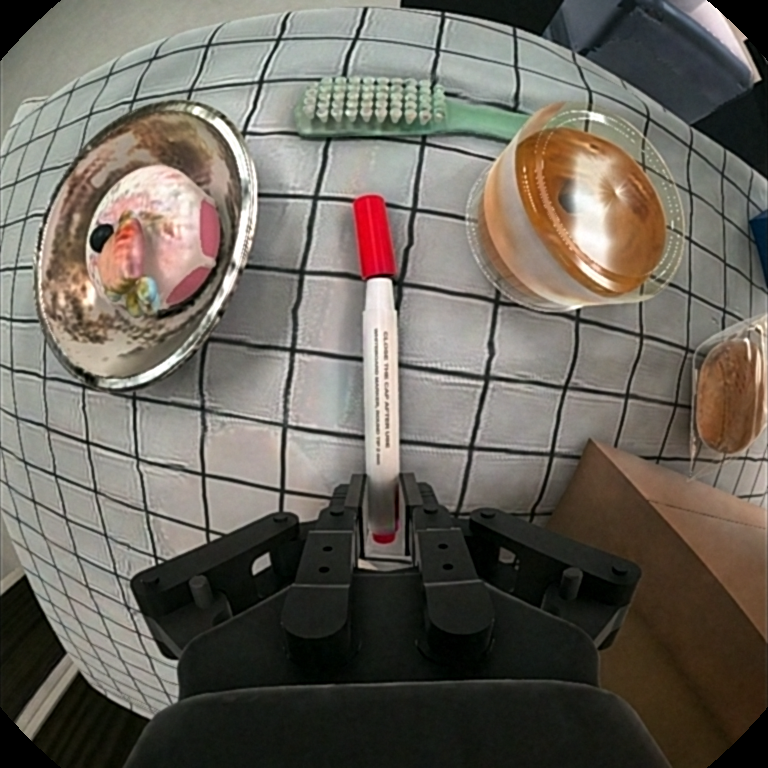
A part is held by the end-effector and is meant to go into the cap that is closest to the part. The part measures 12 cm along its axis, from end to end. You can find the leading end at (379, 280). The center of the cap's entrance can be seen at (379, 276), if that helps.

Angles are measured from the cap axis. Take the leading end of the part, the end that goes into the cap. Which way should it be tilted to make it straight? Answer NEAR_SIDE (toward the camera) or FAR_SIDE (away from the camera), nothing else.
NEAR_SIDE

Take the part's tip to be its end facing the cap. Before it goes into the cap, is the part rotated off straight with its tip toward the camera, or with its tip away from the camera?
It's rotated with its tip away from the camera.

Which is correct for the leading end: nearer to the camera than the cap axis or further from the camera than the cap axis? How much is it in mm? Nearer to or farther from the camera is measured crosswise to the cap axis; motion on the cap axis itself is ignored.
Unclear from this view: somewhere between 14.0 mm nearer and 0.0 mm. A closer look or another angle would help.

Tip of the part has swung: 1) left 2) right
2

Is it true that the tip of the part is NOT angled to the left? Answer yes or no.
yes

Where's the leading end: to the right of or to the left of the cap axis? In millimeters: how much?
Left, 0.4 mm

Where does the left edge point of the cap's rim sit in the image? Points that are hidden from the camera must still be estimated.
(364, 278)

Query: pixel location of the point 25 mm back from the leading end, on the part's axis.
(380, 336)

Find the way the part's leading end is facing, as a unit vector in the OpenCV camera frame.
[-0.02, -1.00, -0.04]

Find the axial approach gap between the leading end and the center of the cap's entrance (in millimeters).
2.1 mm

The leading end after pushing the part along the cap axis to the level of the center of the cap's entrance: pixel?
(378, 276)

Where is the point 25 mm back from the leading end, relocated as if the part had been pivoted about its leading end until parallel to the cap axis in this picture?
(387, 336)
